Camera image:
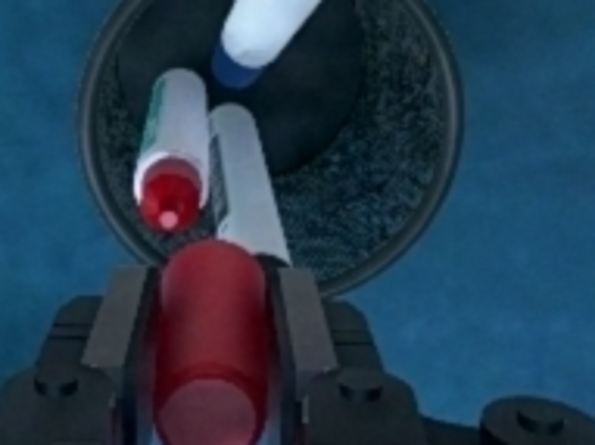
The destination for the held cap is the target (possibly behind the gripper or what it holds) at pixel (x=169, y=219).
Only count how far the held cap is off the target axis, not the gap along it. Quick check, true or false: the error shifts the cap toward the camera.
False
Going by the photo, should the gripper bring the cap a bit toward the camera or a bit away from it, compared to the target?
A bit toward the camera, 3.1 mm.
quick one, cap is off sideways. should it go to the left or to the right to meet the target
to the left
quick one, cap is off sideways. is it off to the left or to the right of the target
to the right
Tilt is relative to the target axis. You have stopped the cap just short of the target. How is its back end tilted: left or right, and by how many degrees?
Left, 4°
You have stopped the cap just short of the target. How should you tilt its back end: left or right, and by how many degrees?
Right, 4°
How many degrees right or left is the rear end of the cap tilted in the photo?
4° left.
